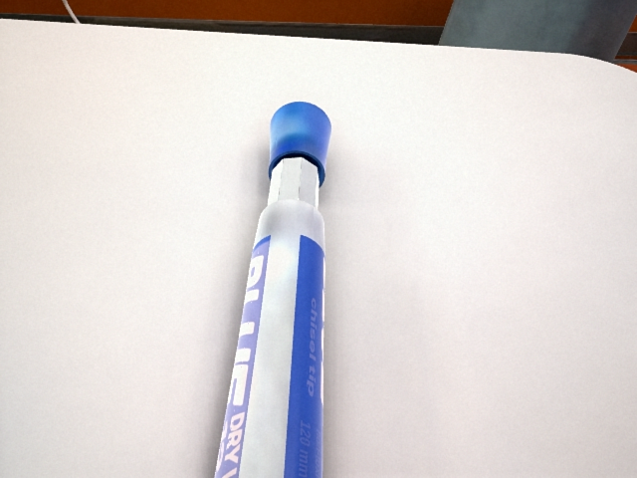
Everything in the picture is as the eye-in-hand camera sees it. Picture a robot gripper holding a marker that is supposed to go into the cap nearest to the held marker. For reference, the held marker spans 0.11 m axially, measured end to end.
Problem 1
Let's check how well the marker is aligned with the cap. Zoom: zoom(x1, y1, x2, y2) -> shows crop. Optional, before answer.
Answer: zoom(240, 110, 410, 280)
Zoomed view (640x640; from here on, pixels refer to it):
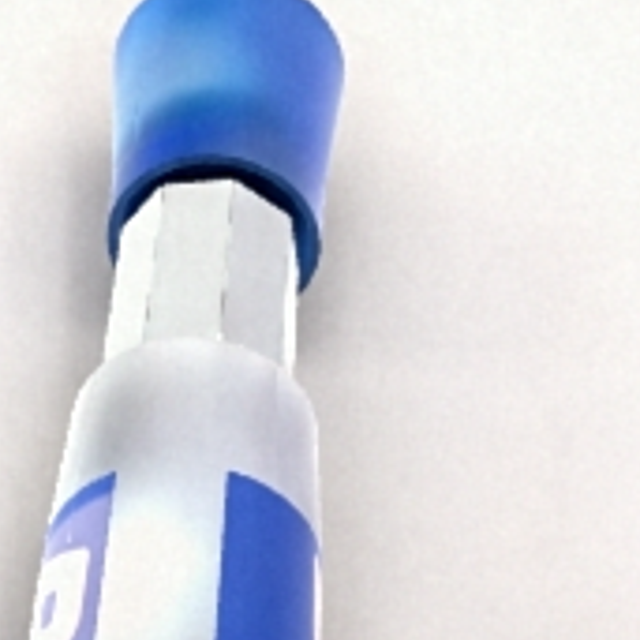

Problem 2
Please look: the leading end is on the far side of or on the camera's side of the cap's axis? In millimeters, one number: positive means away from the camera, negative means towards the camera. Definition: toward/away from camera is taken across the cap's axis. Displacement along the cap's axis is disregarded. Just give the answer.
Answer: -1.6

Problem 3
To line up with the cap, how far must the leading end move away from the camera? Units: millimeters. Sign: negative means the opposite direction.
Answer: 1.6
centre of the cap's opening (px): (213, 244)
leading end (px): (210, 250)
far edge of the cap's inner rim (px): (206, 319)
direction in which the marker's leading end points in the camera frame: [0.03, -0.70, 0.71]
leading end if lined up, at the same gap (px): (211, 268)
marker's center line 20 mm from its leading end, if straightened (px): (193, 437)
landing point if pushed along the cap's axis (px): (212, 226)
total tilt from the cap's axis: 1°
